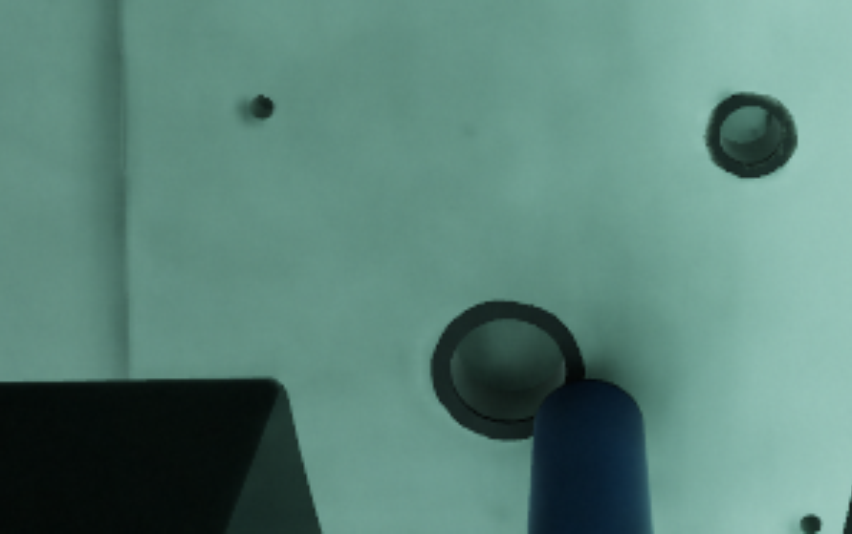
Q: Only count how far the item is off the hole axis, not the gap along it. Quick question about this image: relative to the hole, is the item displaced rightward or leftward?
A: It's displaced rightward.

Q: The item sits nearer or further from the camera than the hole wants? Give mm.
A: Further, 6.6 mm.

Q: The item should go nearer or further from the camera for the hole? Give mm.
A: Nearer, 6.6 mm.
